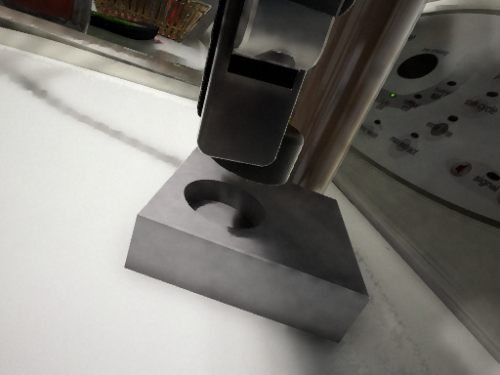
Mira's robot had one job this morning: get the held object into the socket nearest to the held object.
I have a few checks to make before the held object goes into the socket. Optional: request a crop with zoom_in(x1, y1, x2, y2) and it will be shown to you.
zoom_in(150, 80, 330, 260)
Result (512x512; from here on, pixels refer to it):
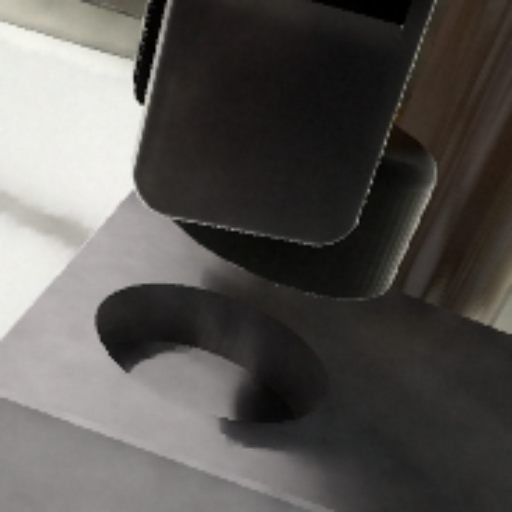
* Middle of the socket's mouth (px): (215, 346)
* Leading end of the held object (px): (276, 234)
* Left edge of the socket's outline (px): (100, 302)
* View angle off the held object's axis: 70.5°
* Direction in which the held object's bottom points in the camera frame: [-0.38, 0.84, 0.40]
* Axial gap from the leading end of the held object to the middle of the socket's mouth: 16.2 mm
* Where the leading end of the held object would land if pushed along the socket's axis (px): (231, 348)
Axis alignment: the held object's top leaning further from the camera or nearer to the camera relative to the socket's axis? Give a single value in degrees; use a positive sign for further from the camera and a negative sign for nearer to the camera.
0.9
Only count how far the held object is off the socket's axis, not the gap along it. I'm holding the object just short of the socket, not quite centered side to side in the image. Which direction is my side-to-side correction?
Leftward.
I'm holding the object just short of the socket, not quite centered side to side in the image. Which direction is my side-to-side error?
Rightward.
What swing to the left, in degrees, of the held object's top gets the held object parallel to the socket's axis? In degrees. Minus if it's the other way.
1.8
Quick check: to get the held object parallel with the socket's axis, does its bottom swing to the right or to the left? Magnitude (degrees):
1.8° right
